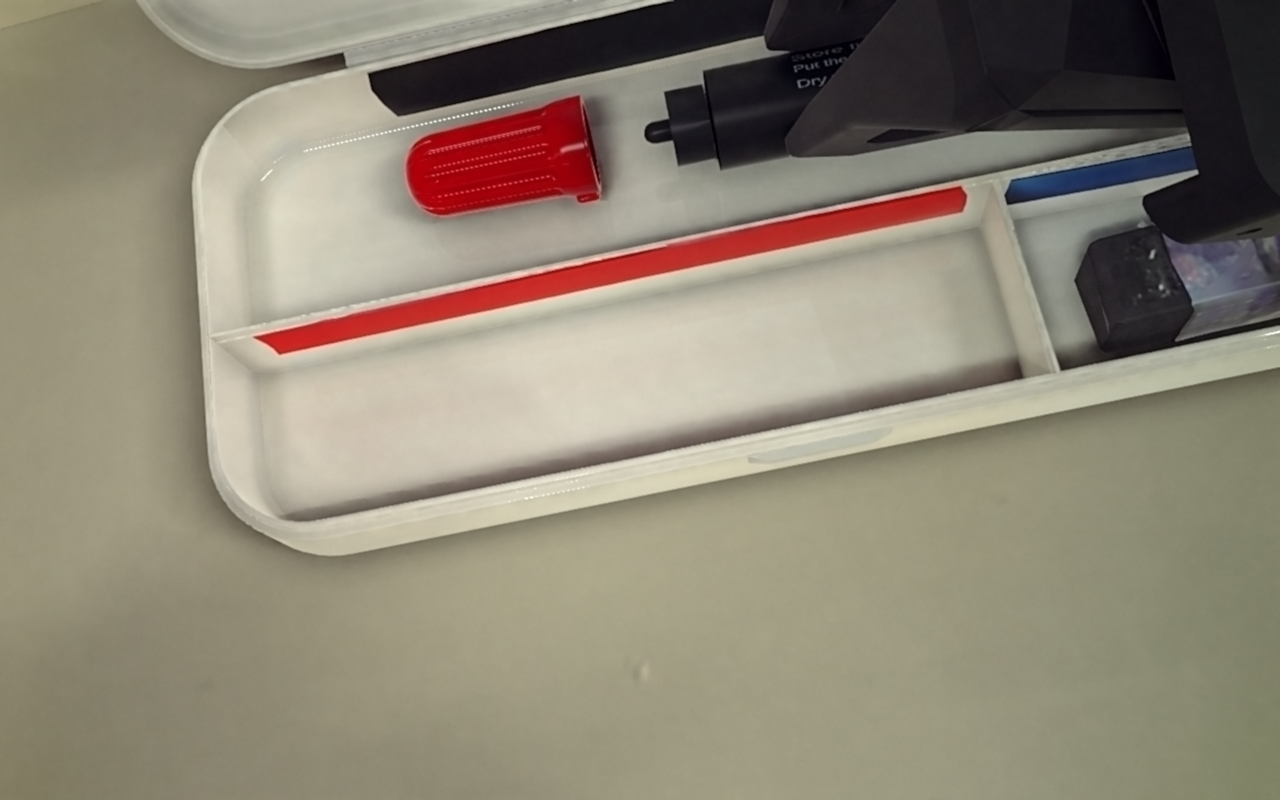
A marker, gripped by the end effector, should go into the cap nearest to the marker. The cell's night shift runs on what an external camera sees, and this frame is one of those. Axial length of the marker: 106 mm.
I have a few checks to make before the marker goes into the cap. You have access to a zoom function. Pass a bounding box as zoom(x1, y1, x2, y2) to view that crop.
zoom(560, 0, 880, 320)
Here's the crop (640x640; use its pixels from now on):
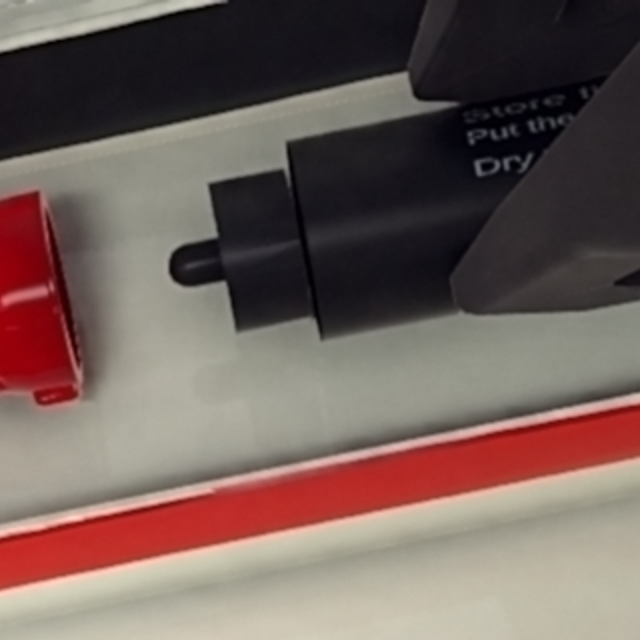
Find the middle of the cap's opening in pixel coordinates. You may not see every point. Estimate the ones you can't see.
(62, 289)
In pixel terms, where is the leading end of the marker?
(167, 270)
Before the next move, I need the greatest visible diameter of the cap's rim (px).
167 px
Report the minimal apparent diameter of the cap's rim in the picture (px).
10 px
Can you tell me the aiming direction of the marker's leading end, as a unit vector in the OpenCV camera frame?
[-0.98, 0.18, 0.06]
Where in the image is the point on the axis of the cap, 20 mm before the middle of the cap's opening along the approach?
(278, 244)
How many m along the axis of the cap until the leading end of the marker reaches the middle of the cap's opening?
0.0097 m
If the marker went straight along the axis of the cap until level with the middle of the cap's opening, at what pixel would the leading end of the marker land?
(61, 291)
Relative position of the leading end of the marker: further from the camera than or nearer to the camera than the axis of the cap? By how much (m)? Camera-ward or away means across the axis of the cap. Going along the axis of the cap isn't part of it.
Can't tell exactly from this view: somewhere between 0.0130 m nearer and 0.0010 m further. A closer look or another angle would help.
